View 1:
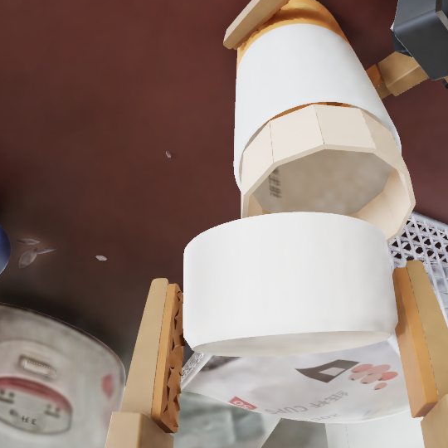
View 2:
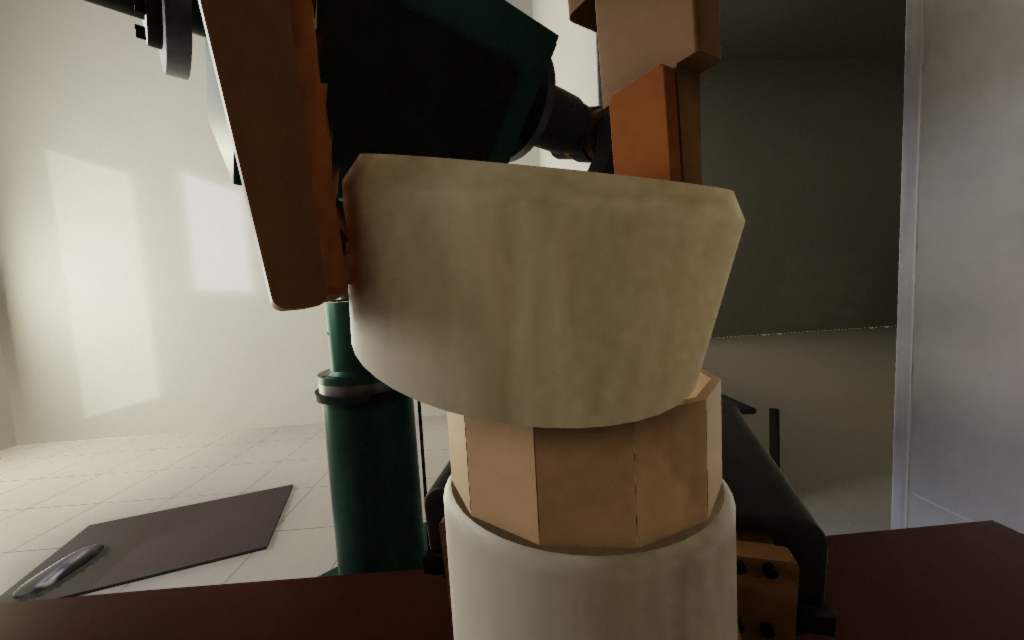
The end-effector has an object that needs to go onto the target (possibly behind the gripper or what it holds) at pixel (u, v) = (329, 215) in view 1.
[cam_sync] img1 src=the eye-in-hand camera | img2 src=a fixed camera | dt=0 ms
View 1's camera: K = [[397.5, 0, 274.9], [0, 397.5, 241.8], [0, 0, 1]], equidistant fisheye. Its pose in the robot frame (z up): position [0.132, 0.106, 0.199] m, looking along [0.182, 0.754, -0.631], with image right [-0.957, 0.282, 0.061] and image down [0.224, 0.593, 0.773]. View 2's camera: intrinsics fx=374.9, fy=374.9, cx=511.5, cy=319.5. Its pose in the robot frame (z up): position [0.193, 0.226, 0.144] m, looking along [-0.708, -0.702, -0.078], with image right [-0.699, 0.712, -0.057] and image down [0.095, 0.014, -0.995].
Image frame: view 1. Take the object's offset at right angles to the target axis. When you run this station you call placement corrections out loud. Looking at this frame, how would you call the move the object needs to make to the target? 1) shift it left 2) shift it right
2
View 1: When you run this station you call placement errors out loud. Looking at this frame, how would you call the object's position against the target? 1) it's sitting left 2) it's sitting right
1
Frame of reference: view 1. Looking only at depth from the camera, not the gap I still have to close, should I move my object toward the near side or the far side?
Toward the near side.
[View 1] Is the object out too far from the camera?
Yes
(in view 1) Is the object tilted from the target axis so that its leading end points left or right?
Right
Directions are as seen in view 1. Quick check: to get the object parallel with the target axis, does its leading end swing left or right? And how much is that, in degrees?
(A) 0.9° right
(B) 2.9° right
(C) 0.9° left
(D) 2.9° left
D
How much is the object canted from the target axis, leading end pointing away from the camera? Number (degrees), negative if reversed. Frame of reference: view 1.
-17.9
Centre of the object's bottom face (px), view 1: [285, 255]
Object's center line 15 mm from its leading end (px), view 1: [289, 313]
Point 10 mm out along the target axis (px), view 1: [335, 244]
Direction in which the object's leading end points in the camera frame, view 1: [-0.06, -0.93, 0.36]
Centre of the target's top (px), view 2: [574, 374]
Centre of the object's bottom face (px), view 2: [525, 329]
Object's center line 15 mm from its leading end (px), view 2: [536, 235]
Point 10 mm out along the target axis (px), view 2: [572, 320]
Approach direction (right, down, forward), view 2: [0.06, 1.00, 0.08]
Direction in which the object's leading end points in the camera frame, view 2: [-0.10, 0.93, 0.35]
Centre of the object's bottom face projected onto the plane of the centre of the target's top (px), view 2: [528, 390]
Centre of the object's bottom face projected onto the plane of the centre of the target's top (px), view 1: [282, 226]
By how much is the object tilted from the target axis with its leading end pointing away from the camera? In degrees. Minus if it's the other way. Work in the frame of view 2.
15.1
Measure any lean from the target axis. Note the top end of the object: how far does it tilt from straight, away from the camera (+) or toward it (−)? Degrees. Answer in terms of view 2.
-15.1°
